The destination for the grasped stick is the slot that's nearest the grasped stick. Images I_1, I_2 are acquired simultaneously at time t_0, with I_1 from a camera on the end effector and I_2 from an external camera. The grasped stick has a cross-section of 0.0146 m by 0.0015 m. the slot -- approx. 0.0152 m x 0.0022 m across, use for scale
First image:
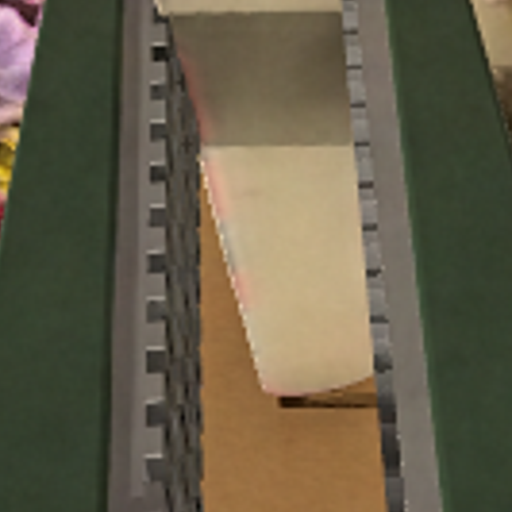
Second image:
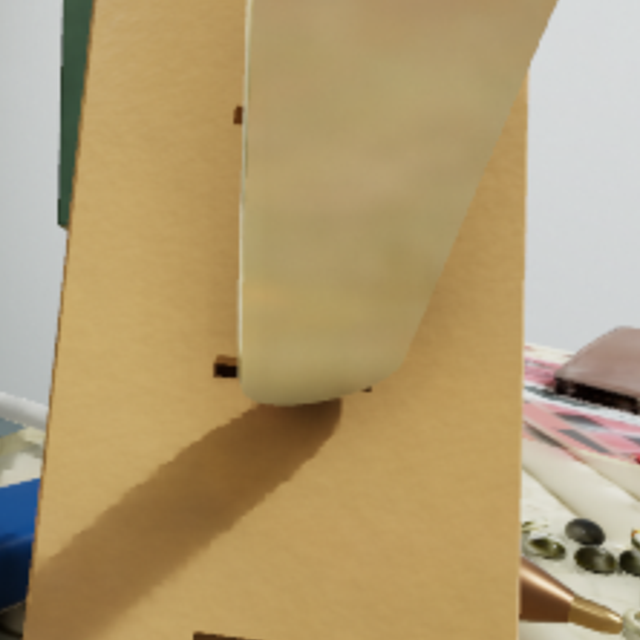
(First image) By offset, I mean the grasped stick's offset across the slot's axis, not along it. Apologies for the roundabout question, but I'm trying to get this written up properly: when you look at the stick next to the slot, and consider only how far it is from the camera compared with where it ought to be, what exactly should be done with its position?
Move it closer to the camera
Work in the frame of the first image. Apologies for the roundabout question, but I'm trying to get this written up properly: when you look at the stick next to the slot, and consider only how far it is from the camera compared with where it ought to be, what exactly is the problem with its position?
It's too far from the camera
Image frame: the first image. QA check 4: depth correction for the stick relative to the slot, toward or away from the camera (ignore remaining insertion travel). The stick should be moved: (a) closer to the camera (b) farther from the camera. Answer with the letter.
a
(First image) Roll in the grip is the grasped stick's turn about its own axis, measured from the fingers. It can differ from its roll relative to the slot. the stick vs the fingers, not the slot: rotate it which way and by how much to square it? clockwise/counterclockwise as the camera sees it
clockwise, 7°
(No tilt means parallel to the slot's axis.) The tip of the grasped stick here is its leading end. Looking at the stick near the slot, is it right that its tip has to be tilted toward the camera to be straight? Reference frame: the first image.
Yes
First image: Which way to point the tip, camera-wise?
Toward the camera.
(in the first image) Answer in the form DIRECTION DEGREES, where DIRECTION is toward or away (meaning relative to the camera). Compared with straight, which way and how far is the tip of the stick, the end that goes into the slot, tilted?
away 19
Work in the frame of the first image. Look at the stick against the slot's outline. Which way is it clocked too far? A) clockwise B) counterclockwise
B
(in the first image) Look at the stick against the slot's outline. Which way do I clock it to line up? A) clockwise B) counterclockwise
A
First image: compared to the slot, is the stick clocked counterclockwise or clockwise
counterclockwise
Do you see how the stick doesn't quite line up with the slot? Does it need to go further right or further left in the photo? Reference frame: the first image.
It needs to go further right.
